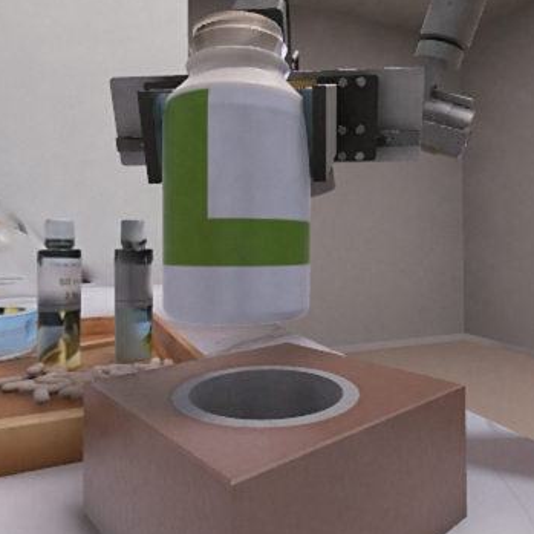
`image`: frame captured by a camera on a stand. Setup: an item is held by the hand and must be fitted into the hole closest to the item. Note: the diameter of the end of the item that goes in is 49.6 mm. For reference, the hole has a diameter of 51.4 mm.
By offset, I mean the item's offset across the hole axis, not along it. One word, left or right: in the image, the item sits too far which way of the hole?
left
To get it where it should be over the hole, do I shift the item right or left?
right
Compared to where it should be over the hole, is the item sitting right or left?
left
